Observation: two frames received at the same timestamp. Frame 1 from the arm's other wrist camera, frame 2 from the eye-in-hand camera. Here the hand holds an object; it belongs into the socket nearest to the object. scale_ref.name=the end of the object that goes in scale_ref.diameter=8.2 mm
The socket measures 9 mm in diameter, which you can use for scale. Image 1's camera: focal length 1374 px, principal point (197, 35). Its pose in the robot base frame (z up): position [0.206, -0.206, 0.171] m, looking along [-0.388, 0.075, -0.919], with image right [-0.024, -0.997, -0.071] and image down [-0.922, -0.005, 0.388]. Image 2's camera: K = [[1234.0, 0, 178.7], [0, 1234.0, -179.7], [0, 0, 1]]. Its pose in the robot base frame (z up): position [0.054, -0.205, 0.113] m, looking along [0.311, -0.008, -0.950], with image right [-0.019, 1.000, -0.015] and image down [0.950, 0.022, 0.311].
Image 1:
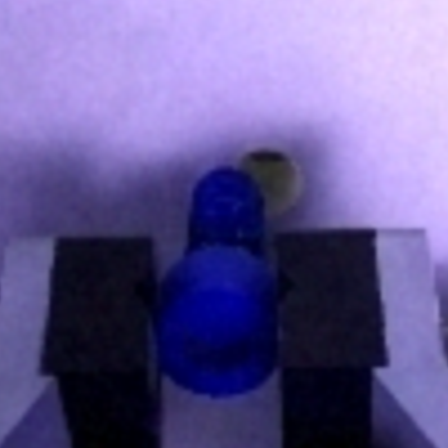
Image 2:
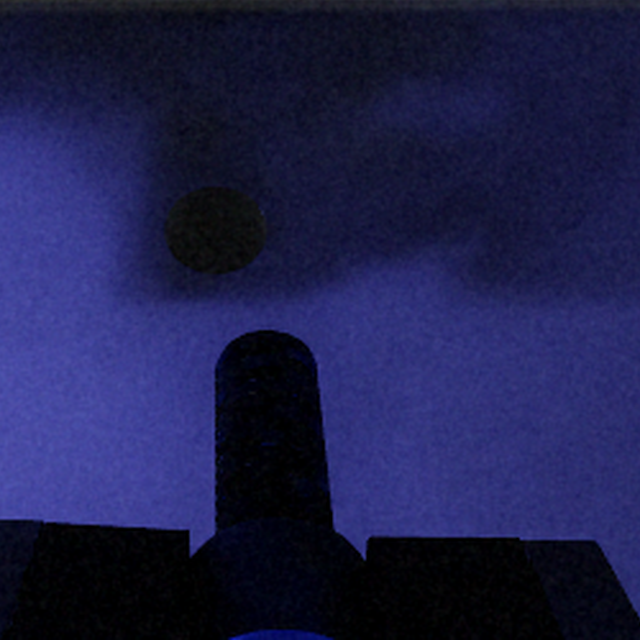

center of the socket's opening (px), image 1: (265, 183)
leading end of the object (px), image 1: (228, 198)
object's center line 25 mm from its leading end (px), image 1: (220, 323)
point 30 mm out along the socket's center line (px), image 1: (258, 323)
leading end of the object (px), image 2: (265, 366)
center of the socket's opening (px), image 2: (215, 231)
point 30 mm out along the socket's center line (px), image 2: (222, 517)
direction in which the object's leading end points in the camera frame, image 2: [0.04, -0.31, 0.95]
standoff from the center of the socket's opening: 1.15 cm
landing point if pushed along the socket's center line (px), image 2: (259, 273)
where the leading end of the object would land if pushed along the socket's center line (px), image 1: (232, 152)

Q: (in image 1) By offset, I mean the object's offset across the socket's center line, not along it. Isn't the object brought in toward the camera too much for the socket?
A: Yes

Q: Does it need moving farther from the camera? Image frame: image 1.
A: Yes.

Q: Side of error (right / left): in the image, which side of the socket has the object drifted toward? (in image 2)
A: Right

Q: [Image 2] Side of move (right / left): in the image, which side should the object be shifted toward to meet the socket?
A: Left
